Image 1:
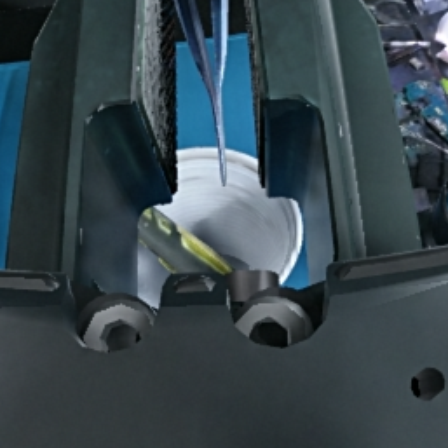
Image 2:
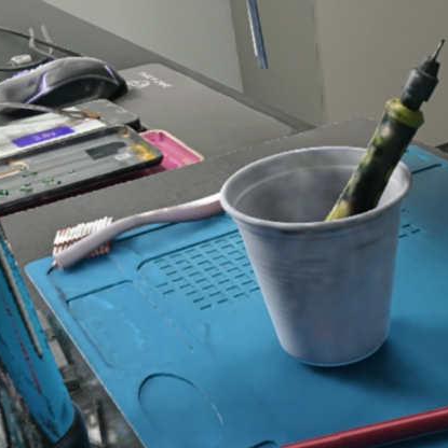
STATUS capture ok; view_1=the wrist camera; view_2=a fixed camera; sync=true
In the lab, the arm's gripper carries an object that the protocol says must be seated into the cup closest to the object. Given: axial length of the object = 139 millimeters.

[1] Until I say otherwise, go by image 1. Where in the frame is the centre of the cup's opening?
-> (197, 226)

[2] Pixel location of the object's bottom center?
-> (224, 174)

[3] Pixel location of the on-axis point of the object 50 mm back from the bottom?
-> (211, 55)

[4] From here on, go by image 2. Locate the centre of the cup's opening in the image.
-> (316, 182)

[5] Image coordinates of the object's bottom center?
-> (262, 67)

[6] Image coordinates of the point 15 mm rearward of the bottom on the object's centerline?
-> (255, 21)

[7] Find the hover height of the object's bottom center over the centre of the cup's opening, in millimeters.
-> 42.2 mm

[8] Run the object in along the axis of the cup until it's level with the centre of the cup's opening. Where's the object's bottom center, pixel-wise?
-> (278, 182)

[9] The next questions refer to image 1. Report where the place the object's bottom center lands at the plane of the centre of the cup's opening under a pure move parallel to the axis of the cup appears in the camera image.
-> (232, 245)

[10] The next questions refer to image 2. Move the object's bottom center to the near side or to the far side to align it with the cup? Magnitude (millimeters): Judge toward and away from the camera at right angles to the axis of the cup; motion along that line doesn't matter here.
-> near side, 3.8 mm

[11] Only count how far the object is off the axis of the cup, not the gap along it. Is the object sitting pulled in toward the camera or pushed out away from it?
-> Pushed out away from the camera, 3.8 mm.

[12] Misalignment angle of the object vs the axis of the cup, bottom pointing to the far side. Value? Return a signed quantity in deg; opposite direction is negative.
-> -4

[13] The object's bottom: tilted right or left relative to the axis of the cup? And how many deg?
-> right, 2°
